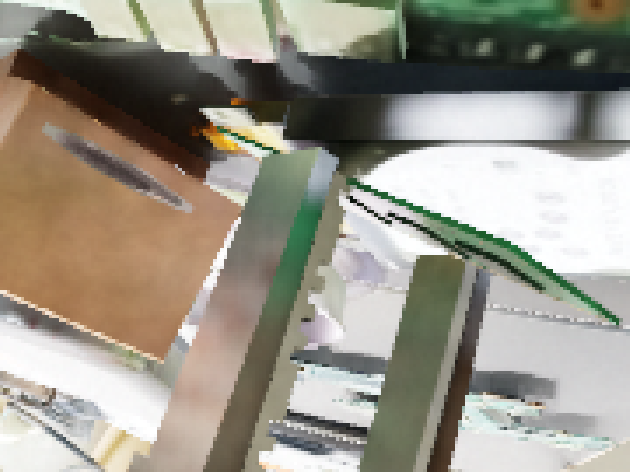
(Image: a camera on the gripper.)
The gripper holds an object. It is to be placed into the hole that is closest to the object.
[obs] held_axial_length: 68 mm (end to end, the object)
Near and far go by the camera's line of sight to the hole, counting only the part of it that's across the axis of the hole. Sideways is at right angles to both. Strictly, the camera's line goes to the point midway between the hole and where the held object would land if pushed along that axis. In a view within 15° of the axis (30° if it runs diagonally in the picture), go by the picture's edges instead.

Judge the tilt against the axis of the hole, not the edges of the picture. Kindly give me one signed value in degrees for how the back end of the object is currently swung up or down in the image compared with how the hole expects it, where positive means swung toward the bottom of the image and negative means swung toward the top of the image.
+4°
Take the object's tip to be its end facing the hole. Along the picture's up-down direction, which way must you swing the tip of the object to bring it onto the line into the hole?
Downward
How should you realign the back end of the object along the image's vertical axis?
Tilt it up
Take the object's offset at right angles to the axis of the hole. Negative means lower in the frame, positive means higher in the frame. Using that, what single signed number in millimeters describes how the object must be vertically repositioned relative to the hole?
-11.2 mm
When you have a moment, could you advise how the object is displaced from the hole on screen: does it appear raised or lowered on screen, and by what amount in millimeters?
Raised, 11.2 mm
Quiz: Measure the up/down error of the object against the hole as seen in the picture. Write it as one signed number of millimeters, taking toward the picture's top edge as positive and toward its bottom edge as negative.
+11.2 mm
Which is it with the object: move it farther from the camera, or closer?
Move it closer to the camera, 16.3 mm.
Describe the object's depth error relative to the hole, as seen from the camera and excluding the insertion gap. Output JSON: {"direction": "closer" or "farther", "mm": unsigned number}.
{"direction": "farther", "mm": 16.3}
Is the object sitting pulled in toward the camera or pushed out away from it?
Pushed out away from the camera, 16.3 mm.
